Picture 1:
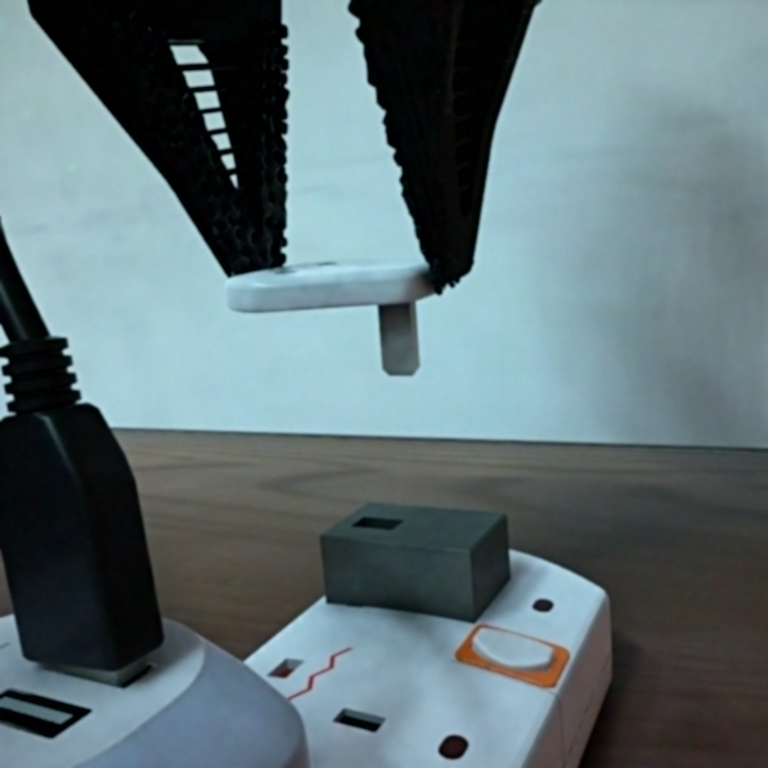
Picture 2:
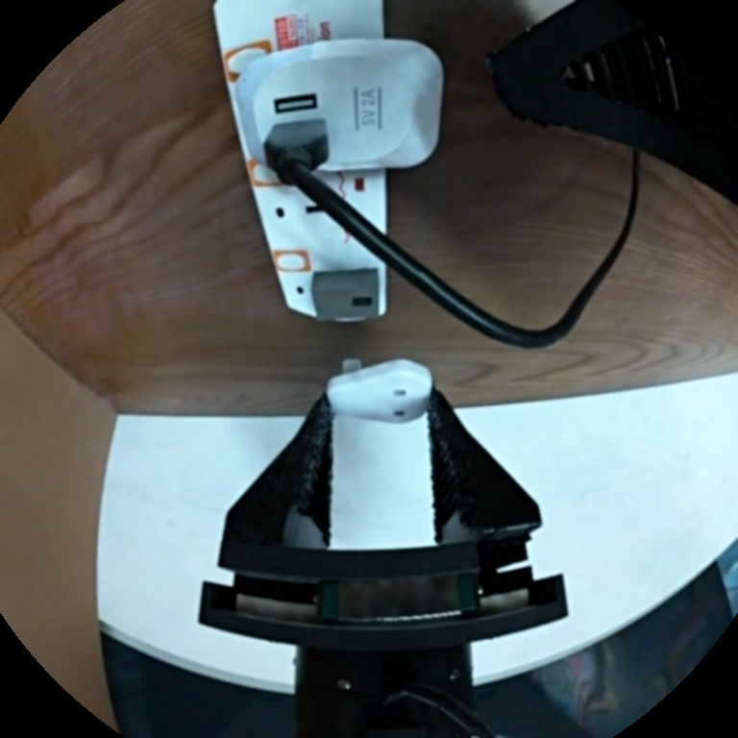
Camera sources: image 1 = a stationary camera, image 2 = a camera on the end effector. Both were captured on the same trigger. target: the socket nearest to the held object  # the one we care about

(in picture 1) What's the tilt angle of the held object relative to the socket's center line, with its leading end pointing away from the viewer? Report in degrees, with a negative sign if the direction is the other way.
3

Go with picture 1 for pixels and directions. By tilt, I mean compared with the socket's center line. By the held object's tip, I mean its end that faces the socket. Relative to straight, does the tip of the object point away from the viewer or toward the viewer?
away

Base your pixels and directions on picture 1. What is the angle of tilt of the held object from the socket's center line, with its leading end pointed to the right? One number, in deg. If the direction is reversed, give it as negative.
0

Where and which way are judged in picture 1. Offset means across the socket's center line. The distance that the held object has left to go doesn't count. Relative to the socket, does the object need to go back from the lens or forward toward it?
Forward toward the lens, 3.5 mm.

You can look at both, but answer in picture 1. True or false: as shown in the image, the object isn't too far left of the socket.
True
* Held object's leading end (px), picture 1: (401, 375)
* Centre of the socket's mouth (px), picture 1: (377, 523)
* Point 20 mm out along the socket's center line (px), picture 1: (370, 439)
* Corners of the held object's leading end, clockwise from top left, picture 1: (383, 376), (389, 373), (419, 373), (414, 377)
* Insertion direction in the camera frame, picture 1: [0.08, 0.98, 0.16]
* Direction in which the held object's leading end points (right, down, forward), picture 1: [0.07, 0.97, 0.22]
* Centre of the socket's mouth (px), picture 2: (361, 301)
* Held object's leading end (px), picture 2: (352, 360)
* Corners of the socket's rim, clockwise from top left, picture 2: (351, 297), (371, 296), (371, 305), (352, 306)
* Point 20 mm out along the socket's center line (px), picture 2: (362, 329)
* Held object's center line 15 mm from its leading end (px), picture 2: (351, 386)
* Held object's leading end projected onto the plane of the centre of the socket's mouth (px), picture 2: (352, 310)
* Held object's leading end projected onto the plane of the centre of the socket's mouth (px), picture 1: (412, 515)

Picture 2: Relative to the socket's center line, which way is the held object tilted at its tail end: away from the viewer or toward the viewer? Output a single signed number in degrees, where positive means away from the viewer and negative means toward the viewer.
-3

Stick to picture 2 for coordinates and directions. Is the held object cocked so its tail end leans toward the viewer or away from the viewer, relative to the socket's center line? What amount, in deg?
3° toward
